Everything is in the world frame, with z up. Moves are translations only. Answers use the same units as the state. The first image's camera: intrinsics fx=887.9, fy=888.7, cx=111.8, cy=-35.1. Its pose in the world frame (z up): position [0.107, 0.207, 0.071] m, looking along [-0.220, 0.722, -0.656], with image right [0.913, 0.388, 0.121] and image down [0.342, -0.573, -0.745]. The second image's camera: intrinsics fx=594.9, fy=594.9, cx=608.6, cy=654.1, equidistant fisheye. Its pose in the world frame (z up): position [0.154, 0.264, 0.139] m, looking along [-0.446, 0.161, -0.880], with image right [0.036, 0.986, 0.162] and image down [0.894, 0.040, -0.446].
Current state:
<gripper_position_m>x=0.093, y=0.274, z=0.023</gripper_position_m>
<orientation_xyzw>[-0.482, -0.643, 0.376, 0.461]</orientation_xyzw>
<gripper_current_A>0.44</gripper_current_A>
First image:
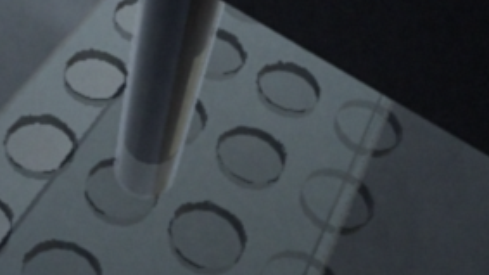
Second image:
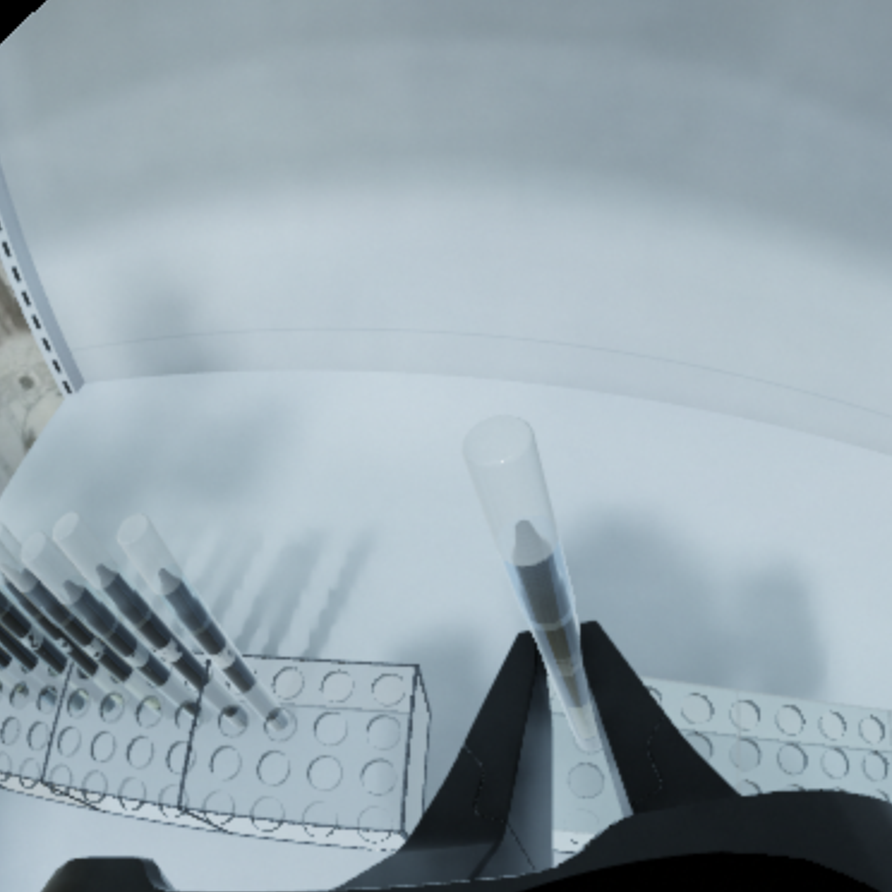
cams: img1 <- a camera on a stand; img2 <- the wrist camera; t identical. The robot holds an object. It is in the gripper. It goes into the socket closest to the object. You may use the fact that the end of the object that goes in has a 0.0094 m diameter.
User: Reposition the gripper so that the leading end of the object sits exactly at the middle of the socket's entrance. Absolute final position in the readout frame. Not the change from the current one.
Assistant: x=0.090, y=0.275, z=0.015

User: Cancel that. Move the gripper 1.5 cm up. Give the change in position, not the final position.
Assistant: x=0.000, y=0.000, z=0.015
